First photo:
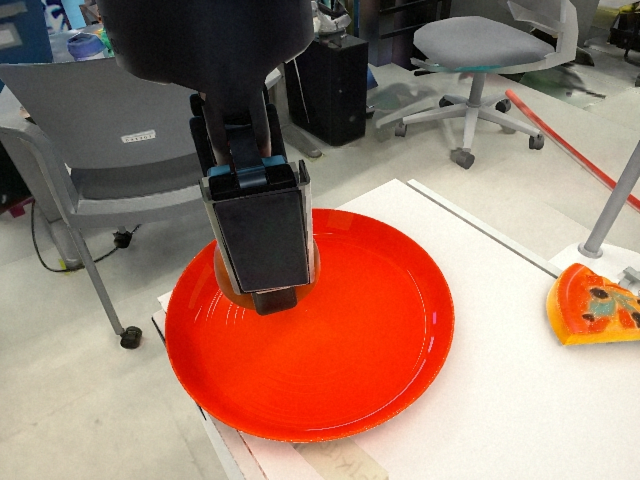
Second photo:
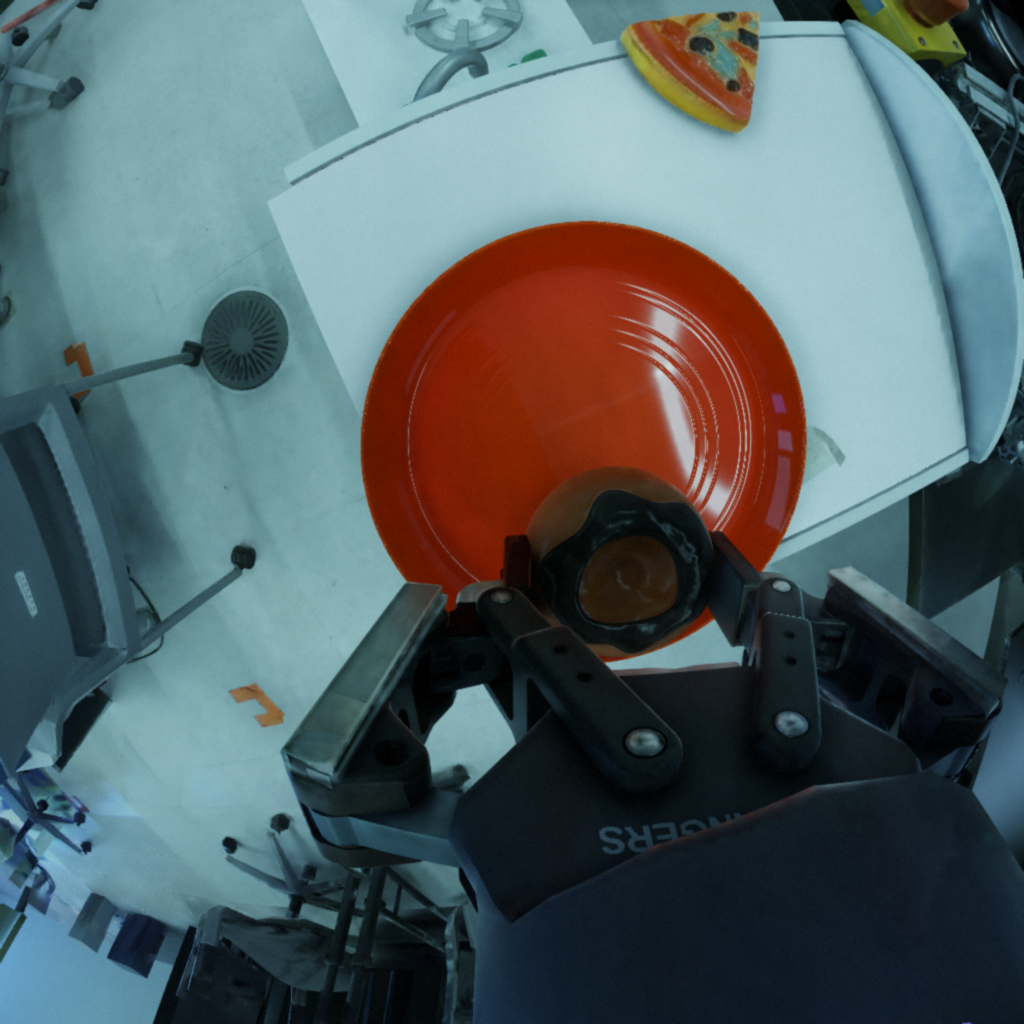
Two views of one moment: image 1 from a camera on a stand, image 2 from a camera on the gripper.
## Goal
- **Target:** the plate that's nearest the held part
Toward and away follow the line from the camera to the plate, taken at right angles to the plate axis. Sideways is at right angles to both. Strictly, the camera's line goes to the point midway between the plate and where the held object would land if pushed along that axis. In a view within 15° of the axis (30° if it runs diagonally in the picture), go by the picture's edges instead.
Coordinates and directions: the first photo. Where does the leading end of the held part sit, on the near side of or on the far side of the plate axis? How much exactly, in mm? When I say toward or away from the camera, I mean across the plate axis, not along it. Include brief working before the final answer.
The first photo: leading end at x=268, y=271, plate at x=310, y=298
The second photo: leading end at x=612, y=554, plate at x=600, y=462
Let g be the gap along the axis, d the offset away from the first photo's camera, and s the offset to the right in the first photo
s ≈ -23.8 mm
In the first photo it looks 17.7 mm out along the axis: 0.64 g + 0.77 d + 0.05 s = 17.7
In the second photo it looks 27.2 mm out along the axis: 0.29 g - 0.66 d - 0.69 s = 27.2
Solving: g = 32.2 mm, d = -2.2 mm
Answer: 2.2 mm to the near side
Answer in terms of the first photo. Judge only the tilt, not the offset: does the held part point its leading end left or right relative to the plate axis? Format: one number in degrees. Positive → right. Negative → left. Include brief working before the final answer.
Leading end at x=268, y=271
10 mm back along its center line: x=267, y=259
If it were straight, that would be at x=266, y=259
The difference has a component of 1.1 px right
At about 1.76 px/mm, that's 1.1 / 1.76 = 0.6 mm
Its rear end leans asin(0.6 / 10) = 3° that way, so its leading end points left
Answer: -3
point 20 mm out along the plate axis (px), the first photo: x=309, y=277
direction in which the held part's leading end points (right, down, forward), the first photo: [-0.03, 0.74, 0.67]
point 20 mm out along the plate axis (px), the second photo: x=611, y=476
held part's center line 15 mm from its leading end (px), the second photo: x=622, y=571
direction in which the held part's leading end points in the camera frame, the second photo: [-0.02, -0.27, 0.96]
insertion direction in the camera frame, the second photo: [-0.01, -0.33, 0.94]
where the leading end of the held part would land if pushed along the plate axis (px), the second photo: x=596, y=521
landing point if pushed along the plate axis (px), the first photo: x=274, y=305
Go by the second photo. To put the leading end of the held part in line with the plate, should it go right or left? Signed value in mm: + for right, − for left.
+12.7
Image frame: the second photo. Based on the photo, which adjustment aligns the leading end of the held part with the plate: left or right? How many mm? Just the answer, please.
12.7 mm right
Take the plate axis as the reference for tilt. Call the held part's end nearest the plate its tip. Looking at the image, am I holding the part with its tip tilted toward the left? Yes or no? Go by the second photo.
Yes
